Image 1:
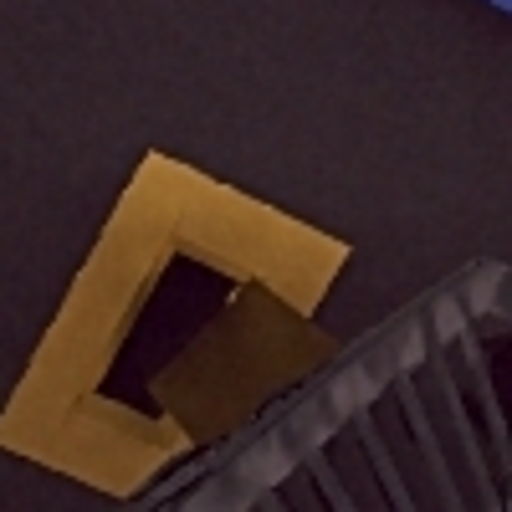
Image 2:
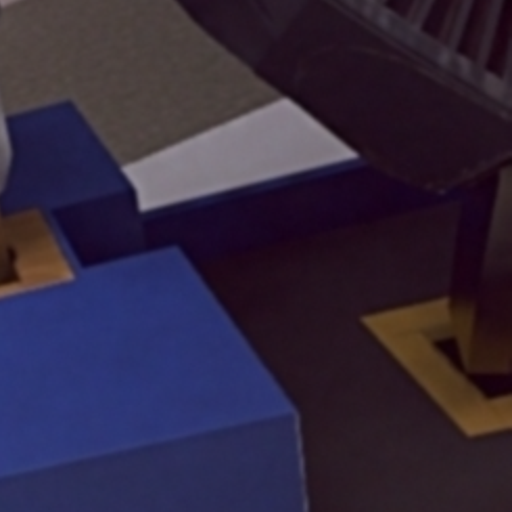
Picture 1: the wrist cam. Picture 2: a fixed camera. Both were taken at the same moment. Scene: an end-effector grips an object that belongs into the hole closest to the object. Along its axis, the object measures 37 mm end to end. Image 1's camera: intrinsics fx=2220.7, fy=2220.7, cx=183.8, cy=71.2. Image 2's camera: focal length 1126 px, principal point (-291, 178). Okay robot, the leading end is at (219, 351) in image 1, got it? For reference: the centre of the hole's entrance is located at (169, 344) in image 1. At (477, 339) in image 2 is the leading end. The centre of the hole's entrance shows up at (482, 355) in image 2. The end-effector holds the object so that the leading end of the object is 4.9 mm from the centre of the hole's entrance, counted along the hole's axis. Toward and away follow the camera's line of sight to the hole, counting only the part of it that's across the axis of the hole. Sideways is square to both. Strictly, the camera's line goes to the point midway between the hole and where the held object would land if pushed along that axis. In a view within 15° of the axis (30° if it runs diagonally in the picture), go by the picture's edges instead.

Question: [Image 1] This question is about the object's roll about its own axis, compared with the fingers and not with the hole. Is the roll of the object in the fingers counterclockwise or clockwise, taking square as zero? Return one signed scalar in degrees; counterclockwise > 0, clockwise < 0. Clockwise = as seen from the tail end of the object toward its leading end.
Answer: -18.5
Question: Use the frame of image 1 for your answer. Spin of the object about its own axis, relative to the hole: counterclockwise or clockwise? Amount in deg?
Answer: 18.6° clockwise
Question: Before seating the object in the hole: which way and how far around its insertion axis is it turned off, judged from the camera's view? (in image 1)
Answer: clockwise 18.6°
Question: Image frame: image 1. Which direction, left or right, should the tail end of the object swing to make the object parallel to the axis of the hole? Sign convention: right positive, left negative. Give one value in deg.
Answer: -7.4
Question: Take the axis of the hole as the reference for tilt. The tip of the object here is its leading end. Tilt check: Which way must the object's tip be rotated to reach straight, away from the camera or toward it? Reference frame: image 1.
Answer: The tip must be rotated 5.4° toward the camera.
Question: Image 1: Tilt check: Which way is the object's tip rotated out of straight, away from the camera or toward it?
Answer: The tip is rotated 5.4° away from the camera.
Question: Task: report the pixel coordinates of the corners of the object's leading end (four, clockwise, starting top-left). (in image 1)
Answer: (253, 276), (293, 316), (185, 426), (145, 387)
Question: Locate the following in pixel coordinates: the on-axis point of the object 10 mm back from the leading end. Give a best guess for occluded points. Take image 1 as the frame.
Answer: (257, 387)
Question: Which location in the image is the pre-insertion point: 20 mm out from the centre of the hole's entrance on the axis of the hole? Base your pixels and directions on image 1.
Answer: (218, 457)
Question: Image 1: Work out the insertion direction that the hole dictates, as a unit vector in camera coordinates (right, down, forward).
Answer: [-0.17, -0.27, 0.95]
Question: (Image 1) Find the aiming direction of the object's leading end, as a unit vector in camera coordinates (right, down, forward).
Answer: [-0.25, -0.13, 0.96]
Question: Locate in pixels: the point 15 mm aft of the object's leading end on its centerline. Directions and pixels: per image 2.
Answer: (486, 248)
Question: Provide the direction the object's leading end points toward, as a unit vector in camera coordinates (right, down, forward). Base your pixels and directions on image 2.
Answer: [0.30, 0.78, 0.55]
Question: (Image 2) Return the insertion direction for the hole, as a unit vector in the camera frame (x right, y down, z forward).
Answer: [0.29, 0.86, 0.41]
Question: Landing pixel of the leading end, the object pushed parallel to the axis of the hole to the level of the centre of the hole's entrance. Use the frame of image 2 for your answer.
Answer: (478, 370)
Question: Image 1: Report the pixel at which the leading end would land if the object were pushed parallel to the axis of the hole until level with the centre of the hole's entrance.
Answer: (207, 326)
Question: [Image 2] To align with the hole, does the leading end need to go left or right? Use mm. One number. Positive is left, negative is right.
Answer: -0.5
